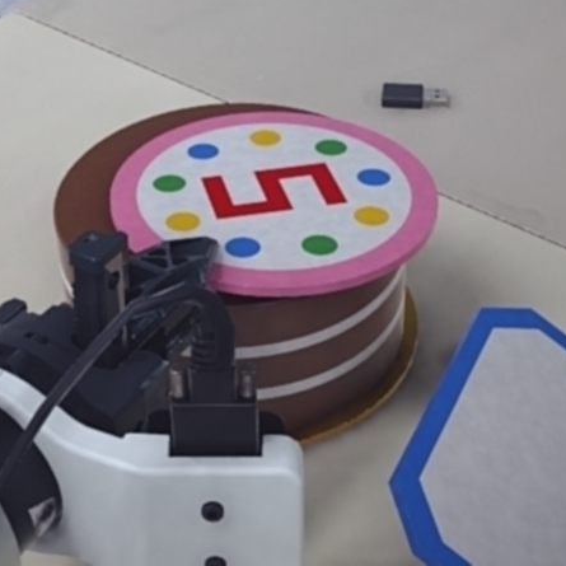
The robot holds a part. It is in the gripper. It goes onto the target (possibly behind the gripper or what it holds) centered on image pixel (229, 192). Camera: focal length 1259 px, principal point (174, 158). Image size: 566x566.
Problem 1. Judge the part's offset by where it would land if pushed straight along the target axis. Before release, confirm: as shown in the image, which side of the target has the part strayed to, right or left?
Right

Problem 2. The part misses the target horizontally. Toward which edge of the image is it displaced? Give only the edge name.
right

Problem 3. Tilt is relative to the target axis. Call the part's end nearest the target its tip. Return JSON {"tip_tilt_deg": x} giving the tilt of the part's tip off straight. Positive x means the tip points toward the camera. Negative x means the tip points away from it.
{"tip_tilt_deg": 3}

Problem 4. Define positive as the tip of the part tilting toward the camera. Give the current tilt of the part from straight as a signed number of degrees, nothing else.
3

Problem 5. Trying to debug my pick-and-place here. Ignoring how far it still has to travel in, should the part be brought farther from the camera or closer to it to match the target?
Farther

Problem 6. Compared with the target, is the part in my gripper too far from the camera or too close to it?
It's too close to the camera.

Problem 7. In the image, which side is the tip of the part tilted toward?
Left

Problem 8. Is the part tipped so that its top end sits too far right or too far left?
right
